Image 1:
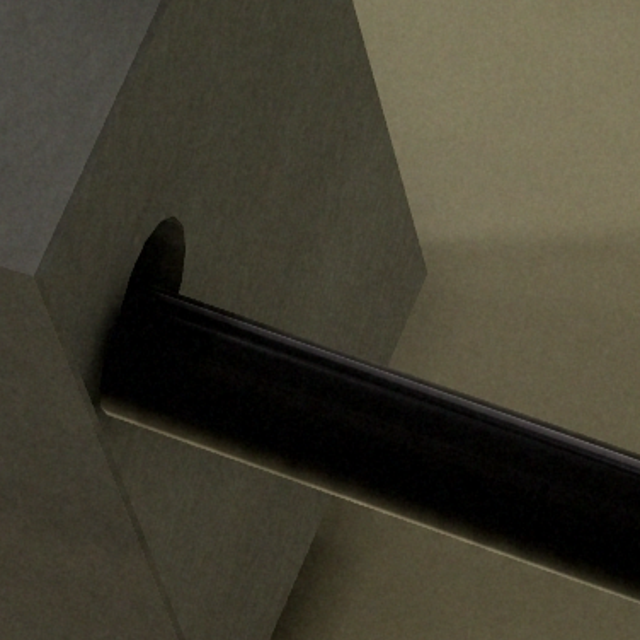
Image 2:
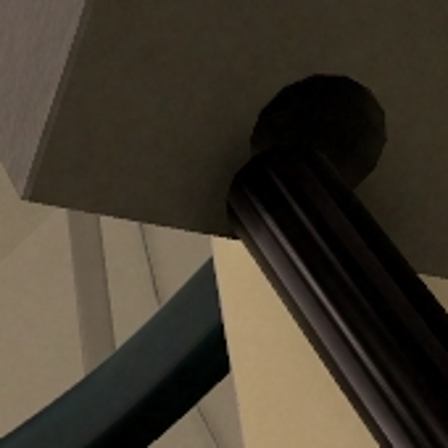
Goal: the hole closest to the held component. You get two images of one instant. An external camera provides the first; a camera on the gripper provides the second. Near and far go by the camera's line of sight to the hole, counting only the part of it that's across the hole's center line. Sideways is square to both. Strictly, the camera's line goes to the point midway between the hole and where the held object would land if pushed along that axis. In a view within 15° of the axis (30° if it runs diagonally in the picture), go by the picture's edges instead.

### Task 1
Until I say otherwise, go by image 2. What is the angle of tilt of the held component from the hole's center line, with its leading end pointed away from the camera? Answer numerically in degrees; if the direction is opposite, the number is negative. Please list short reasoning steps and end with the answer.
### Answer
If it were straight, the held component would be seen about 34° from end-on
It's seen about 37° from end-on
Its back end leans 37 - 34 = 3° away from the camera, so its leading end points toward the camera
Answer: -3

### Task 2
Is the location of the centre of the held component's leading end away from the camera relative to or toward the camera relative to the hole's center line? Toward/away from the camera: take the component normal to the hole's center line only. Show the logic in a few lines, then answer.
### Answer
Image 2: leading end at (282, 196), hole at (319, 140)
Image 1: leading end at (129, 349), hole at (151, 294)
Let g be the gap along the axis, d the offset away from image 2's camera, and s the offset to the right in image 2
s ≈ -6.1 mm
In image 2 it looks 2.1 mm out along the axis: 0.55 g + 0.84 d + 0.03 s = 2.1
In image 1 it looks -0.5 mm out along the axis: 0.95 g + 0.16 d + 0.28 s = -0.5
Solving: g = 0.9 mm, d = 2.1 mm
Answer: away
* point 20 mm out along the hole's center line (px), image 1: (368, 359)
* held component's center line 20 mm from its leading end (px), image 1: (345, 425)
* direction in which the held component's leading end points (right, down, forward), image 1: [-0.91, -0.31, 0.29]
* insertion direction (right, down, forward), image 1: [-0.91, -0.27, 0.31]
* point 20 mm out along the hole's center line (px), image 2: (397, 239)
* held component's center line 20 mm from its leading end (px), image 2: (362, 306)
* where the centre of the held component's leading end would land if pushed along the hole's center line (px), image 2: (279, 192)
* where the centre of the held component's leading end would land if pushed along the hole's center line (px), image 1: (119, 346)
